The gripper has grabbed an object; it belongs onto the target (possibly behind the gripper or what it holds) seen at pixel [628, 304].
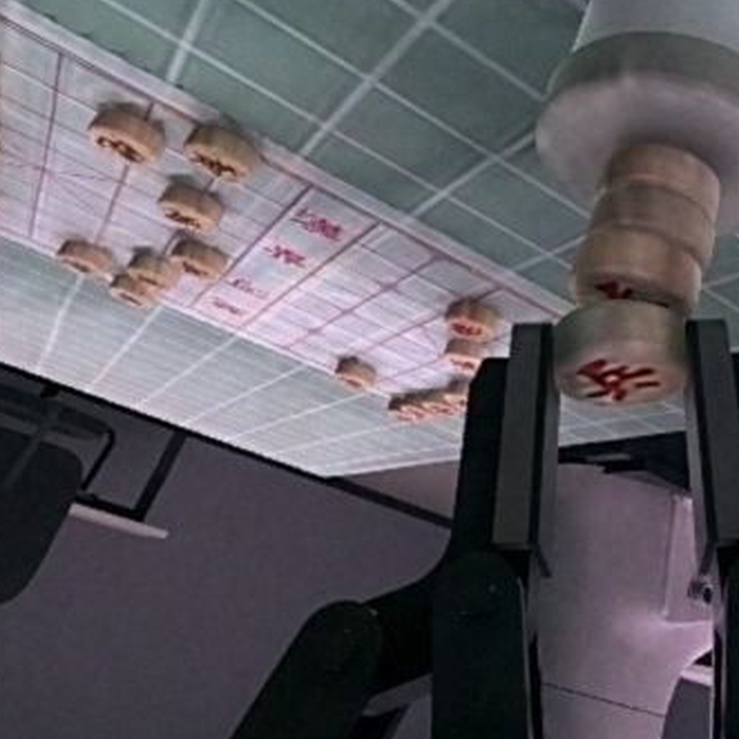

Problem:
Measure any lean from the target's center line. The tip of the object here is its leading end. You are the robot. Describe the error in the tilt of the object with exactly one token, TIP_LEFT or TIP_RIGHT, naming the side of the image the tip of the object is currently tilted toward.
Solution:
TIP_LEFT

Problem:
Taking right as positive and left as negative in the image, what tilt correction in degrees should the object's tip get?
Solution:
14°

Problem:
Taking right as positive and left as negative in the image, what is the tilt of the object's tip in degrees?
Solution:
-14°

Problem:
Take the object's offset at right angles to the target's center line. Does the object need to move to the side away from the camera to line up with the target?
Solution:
Yes

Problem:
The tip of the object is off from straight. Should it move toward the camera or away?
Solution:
toward

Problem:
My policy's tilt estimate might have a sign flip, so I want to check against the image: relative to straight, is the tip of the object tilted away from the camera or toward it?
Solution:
The tip is tilted away from the camera.
